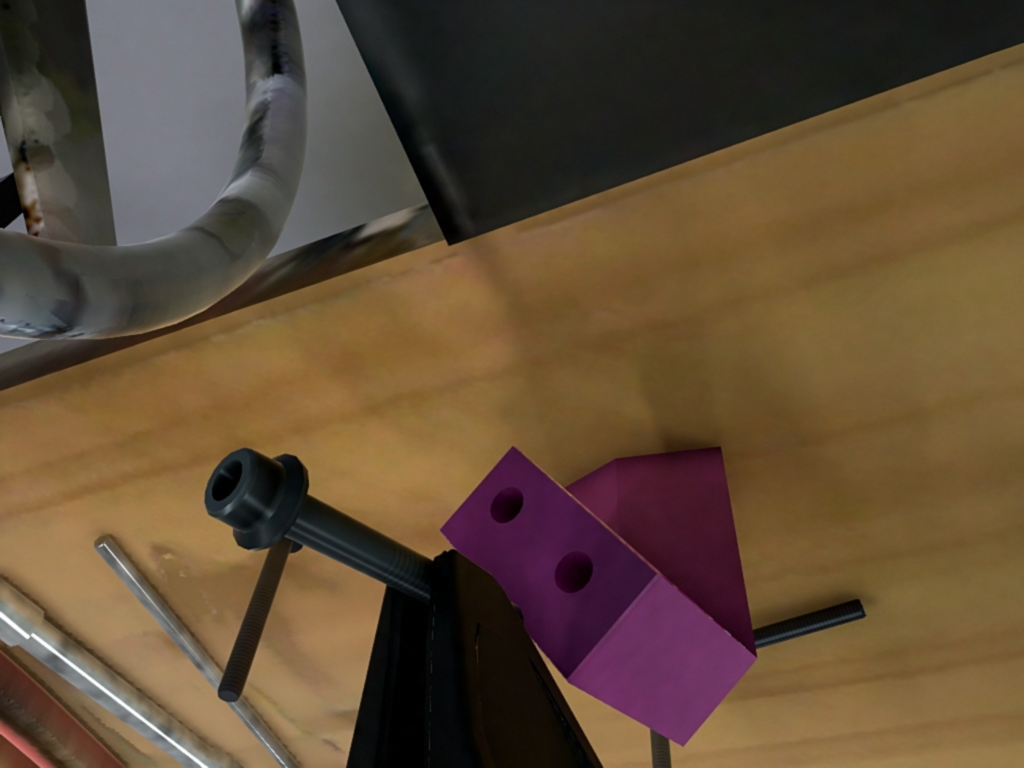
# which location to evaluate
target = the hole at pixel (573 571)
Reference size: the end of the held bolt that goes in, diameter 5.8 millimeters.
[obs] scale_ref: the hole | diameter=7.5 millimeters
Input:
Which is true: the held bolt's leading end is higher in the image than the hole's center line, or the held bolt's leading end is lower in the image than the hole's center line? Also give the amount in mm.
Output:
Lower, 12 mm

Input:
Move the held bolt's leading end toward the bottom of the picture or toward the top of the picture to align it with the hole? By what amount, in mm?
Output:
Up, 12 mm

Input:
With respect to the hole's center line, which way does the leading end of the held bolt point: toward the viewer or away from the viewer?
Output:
Toward

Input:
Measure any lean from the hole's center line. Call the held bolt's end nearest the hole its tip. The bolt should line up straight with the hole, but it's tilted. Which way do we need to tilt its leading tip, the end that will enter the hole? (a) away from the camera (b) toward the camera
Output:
a
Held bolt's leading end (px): [511, 623]
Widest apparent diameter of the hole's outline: 45 px
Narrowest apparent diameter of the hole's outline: 35 px
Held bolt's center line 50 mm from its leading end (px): [268, 499]
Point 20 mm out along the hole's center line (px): [510, 525]
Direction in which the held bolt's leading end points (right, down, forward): [0.58, 0.48, 0.65]
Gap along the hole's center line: 11 mm
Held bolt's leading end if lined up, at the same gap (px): [541, 548]
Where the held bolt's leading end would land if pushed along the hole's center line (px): [546, 643]
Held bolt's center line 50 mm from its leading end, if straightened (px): [284, 487]
